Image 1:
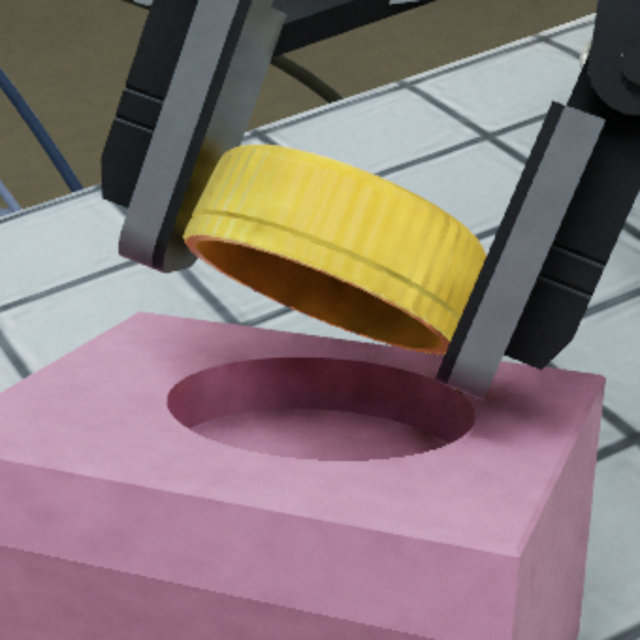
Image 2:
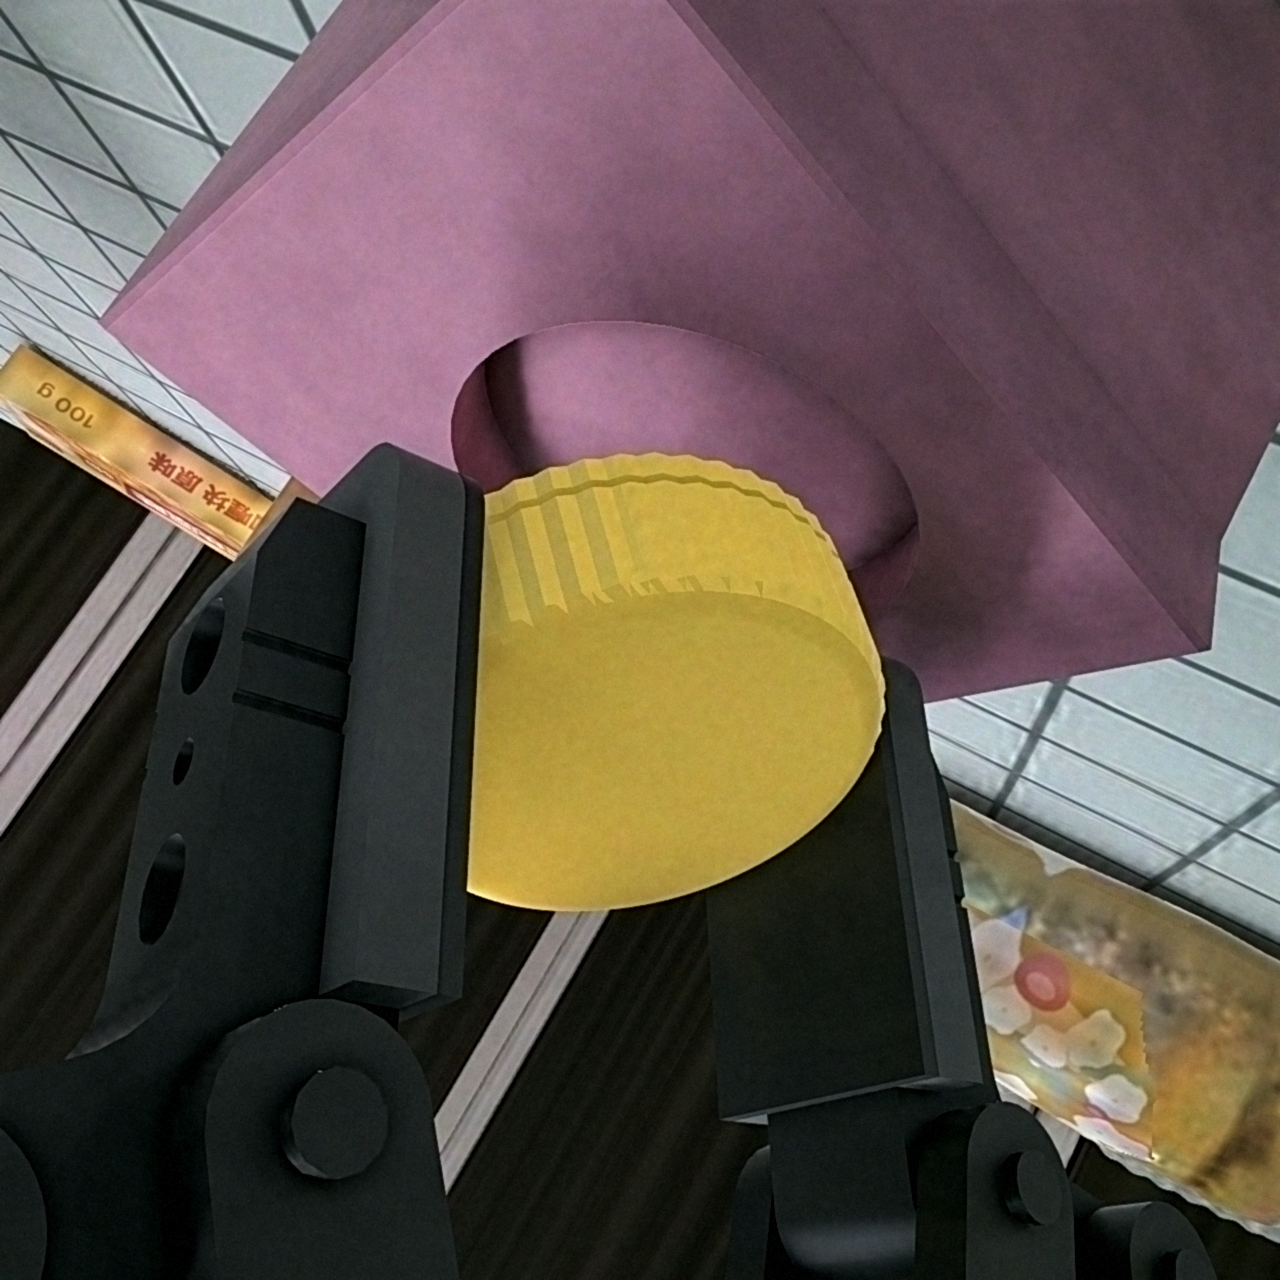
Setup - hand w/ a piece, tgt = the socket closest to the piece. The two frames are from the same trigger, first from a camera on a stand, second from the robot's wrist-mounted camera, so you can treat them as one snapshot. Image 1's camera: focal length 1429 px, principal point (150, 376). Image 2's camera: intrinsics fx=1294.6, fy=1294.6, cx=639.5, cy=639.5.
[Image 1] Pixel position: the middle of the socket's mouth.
(319, 403)

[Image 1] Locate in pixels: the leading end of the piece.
(316, 296)

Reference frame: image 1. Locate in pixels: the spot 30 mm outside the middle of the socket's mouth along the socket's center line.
(330, 189)

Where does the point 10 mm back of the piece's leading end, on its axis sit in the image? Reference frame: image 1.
(345, 228)

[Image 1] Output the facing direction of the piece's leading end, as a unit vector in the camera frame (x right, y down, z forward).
[-0.39, 0.92, -0.07]

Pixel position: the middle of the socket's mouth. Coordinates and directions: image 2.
(677, 506)

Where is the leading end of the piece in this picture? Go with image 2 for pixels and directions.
(609, 645)

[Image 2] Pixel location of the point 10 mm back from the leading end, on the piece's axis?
(634, 738)

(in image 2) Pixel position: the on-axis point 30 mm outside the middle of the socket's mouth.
(565, 804)

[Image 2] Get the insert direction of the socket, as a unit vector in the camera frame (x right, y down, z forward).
[0.30, -0.81, 0.51]

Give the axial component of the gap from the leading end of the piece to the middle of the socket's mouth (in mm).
15.5

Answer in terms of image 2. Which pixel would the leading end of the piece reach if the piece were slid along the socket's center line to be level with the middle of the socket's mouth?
(664, 502)

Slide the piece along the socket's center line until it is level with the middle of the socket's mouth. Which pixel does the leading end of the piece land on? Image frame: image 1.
(311, 404)

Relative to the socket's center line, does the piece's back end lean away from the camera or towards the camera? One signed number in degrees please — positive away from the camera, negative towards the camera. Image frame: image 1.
25

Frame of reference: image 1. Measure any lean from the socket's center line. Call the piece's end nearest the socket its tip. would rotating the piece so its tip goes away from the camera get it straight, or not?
yes

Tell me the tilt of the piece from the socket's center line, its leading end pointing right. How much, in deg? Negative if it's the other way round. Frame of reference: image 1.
-20

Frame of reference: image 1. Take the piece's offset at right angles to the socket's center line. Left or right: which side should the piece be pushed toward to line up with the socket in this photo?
right

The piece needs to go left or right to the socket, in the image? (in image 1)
Right

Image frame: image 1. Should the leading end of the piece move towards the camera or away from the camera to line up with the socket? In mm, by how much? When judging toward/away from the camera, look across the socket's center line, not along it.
0.5 mm away

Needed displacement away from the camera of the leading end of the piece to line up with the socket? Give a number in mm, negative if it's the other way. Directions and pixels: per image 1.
0.5
